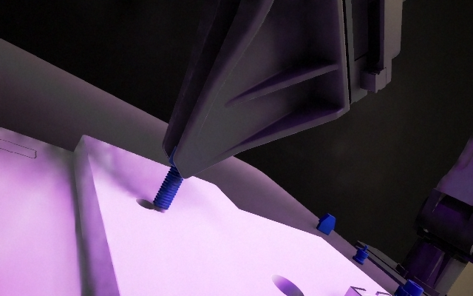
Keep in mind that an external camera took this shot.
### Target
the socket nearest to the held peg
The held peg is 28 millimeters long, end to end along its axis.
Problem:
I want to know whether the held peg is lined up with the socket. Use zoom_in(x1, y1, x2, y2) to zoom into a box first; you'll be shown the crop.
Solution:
zoom_in(110, 170, 210, 270)
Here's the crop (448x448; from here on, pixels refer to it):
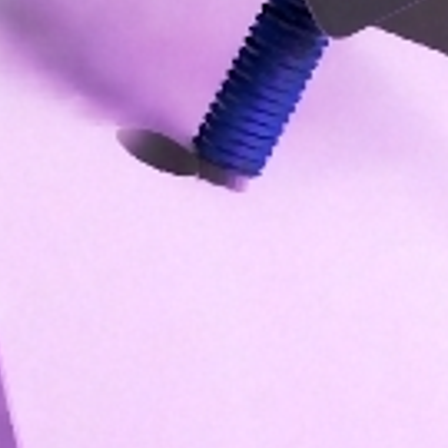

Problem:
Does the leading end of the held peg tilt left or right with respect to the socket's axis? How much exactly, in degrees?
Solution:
2° right

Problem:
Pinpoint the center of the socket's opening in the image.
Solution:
(158, 149)

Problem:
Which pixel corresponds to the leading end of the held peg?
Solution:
(226, 158)

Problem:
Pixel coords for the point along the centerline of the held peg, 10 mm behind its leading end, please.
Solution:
(270, 72)

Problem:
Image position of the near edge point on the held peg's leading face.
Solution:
(220, 170)

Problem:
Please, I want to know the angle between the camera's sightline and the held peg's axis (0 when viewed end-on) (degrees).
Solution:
72

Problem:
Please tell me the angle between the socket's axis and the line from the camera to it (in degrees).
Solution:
69

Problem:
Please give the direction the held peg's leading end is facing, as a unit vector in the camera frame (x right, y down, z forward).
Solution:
[-0.46, 0.89, 0.04]

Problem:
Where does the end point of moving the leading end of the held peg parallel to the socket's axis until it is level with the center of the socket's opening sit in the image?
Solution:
(216, 174)

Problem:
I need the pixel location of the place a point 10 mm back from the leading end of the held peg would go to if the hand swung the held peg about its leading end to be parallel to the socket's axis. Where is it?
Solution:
(273, 74)
